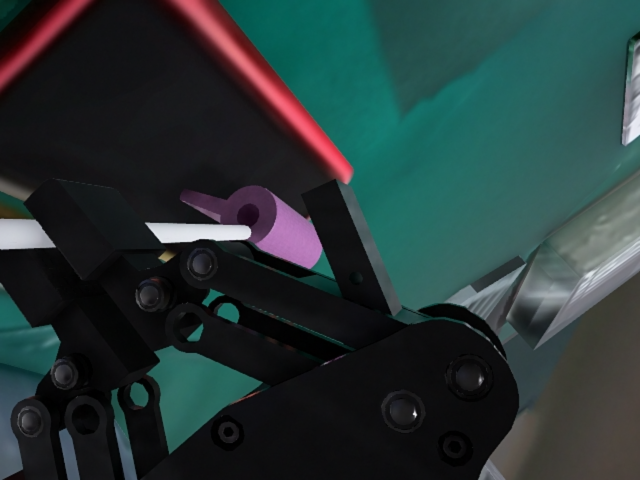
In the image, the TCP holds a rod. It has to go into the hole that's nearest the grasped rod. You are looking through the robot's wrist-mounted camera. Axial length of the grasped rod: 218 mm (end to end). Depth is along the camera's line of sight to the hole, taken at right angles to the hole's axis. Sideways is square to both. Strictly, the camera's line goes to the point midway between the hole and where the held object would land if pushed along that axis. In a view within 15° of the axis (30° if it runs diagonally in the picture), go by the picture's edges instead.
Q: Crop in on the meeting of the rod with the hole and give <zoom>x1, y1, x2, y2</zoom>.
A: <zoom>170, 170, 290, 290</zoom>
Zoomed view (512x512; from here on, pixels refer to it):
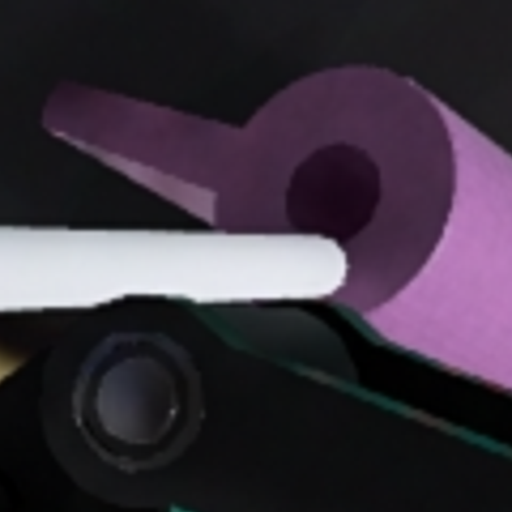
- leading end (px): (320, 266)
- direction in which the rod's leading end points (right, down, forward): [0.20, -0.01, 0.98]

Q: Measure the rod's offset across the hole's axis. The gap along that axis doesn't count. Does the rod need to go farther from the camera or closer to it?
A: Farther from the camera, by 3.7 mm.

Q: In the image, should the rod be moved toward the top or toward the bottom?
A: Top

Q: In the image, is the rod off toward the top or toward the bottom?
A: Bottom

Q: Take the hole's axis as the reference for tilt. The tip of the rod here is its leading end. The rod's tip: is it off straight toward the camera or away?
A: Away, by 18°.

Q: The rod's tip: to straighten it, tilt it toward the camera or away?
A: Toward, by 18°.

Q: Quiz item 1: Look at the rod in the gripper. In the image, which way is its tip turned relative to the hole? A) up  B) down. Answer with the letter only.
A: A
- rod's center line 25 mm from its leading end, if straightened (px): (151, 166)
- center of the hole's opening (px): (332, 194)
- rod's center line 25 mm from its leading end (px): (205, 267)
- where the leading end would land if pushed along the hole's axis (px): (330, 272)
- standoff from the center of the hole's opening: 1.6 mm
